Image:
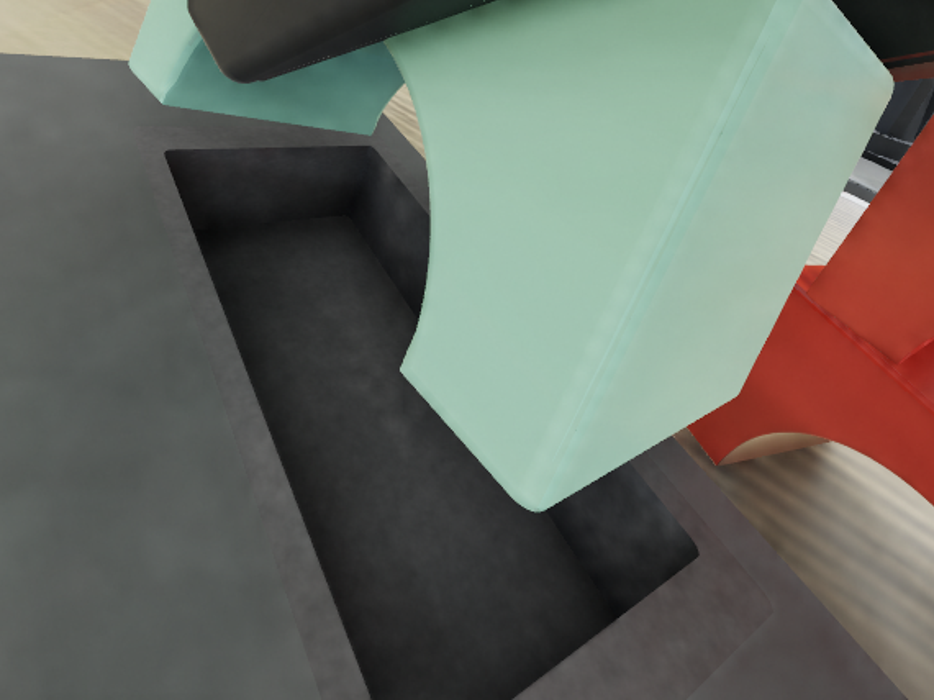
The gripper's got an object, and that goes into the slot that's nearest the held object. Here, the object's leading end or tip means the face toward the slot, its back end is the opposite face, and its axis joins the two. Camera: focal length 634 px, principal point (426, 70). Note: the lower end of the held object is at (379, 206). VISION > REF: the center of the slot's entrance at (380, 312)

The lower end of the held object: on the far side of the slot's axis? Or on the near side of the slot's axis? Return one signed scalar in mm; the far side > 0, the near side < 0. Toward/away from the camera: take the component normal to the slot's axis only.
-1
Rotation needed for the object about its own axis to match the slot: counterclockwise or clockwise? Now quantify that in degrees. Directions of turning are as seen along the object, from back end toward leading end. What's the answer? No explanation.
5.8° clockwise
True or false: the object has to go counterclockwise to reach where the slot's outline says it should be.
False.
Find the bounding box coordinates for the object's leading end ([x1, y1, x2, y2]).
[123, 65, 736, 529]
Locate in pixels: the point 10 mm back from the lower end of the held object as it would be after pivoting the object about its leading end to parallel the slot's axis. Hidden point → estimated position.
(411, 117)
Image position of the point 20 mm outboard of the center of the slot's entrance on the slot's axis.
(443, 152)
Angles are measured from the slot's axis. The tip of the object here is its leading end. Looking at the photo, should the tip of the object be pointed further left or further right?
It should be pointed further right.
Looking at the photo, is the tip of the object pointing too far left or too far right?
It's pointing too far left.
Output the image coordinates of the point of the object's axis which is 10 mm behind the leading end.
(419, 111)
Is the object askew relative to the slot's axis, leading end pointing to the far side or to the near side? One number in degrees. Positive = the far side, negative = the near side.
-13.4
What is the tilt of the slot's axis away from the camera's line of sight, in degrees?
48.7
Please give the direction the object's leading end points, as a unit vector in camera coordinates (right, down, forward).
[-0.38, 0.92, 0.12]
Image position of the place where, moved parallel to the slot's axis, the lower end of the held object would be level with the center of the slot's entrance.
(342, 306)
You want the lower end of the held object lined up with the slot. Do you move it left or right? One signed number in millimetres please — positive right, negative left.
4
